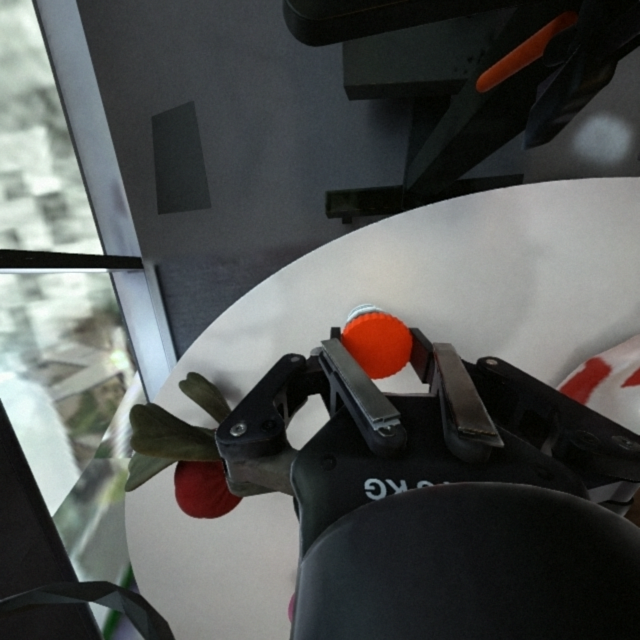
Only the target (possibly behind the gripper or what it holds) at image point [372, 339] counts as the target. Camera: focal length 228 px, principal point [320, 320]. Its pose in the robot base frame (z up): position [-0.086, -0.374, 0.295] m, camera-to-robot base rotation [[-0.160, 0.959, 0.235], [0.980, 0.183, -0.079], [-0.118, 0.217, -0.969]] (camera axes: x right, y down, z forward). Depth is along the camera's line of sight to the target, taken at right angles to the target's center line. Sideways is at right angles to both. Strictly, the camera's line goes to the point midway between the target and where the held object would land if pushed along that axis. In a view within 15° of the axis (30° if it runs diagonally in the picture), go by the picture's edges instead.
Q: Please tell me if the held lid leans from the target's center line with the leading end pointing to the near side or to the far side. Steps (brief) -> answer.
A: Leading end at [374, 345]
10 mm back along its center line: [376, 352]
If it were straight, that would be at [375, 349]
The difference has a component of 3.1 px to the far side
At about 1.4 px/mm, that's 3.1 / 1.4 = 2.2 mm
Its tail end leans asin(2.2 / 10) = 13° that way, so its leading end points to the near side
Final answer: near side
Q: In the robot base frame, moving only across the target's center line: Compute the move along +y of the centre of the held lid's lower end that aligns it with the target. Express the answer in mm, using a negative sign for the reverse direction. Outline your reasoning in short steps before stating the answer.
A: Move right ≈ 0.1 mm, along [-0.50, 0.87, 0.00]
Move to the far side ≈ -2.1 mm, along [0.87, 0.50, 0.00]
y: 0.1 × 0.87 + -2.1 × 0.5 = -1.0 mm
Final answer: -1.0
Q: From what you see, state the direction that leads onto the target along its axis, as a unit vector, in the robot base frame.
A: [0.00, 0.00, -1.00]
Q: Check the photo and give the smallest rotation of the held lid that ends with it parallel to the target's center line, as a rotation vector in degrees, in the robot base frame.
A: [6, -12, 0]
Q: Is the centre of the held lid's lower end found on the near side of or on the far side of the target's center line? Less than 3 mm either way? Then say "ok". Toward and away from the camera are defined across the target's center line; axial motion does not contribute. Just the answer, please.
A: ok
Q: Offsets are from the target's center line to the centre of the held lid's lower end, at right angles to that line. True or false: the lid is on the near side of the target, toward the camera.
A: False
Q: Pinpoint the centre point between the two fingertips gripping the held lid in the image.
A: [372, 337]
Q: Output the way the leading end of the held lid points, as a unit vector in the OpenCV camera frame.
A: [0.05, -0.42, 0.90]
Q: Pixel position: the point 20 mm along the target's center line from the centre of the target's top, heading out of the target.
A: [375, 348]
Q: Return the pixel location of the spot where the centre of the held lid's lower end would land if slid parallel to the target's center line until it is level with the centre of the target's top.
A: [373, 342]
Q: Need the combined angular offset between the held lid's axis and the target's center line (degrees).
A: 13
